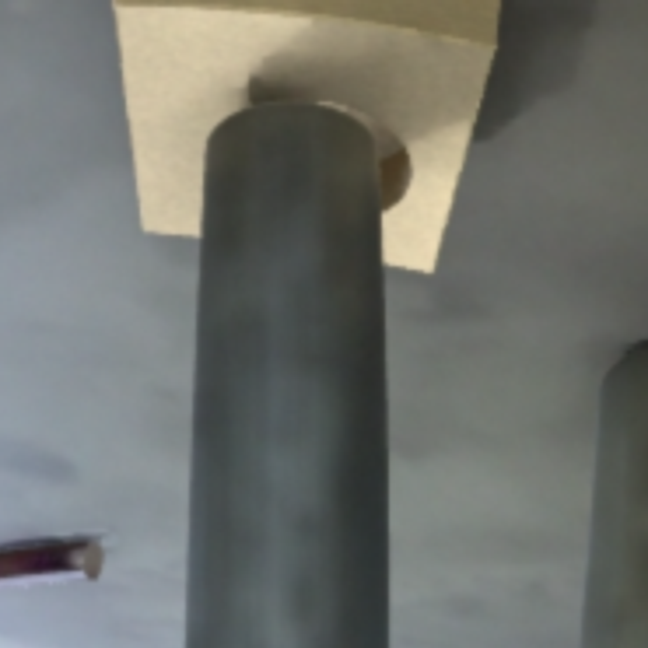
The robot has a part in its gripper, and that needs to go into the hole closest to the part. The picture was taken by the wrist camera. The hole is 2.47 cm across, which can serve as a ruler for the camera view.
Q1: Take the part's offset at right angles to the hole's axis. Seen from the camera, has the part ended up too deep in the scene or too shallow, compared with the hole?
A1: Too shallow

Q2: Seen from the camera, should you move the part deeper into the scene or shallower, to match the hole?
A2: Deeper

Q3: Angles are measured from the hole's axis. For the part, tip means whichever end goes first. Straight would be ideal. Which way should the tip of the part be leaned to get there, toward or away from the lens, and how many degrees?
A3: Away from the lens, 5°

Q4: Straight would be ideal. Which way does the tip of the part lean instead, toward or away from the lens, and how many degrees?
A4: Toward the lens, 5°

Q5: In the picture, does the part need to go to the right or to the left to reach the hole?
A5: It needs to go to the right.

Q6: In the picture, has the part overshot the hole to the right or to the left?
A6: It has overshot to the left.

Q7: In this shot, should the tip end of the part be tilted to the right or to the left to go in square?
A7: It should be tilted to the right.

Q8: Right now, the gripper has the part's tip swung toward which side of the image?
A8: Left

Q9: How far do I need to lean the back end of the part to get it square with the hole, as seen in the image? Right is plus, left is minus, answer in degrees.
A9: -10°
